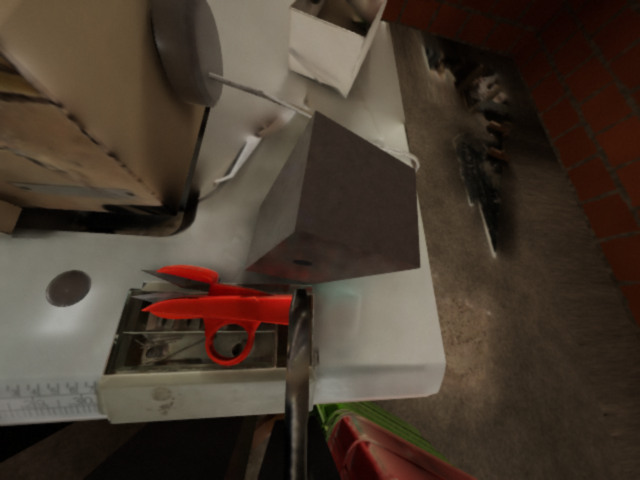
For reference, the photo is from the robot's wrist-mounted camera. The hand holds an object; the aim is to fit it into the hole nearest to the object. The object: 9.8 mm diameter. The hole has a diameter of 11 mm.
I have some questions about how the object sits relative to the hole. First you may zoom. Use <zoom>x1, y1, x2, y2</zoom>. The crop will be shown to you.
<zoom>240, 240, 380, 380</zoom>
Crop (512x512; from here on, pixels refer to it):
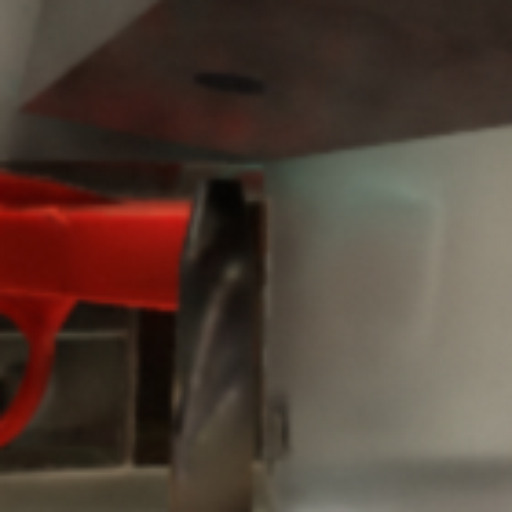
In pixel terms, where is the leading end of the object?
(219, 181)
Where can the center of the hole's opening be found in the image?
(231, 84)
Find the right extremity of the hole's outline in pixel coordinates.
(271, 89)
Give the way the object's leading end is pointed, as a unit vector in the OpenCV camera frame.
[-0.01, -0.94, 0.34]
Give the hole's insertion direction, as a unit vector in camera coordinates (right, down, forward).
[0.12, -0.93, 0.34]
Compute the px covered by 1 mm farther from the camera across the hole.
1.6
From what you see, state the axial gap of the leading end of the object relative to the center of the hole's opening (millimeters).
13.2 mm
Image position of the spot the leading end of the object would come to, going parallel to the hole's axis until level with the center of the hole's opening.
(233, 86)
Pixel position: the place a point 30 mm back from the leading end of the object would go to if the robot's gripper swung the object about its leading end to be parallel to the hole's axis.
(181, 431)
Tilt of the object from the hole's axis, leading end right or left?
left
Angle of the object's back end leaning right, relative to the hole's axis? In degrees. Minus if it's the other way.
7
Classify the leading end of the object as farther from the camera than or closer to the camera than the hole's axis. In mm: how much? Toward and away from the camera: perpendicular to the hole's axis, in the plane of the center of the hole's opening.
Unclear from this view: probably between 5.0 mm closer and 5.0 mm farther. I'd look again from closer, or from another side.
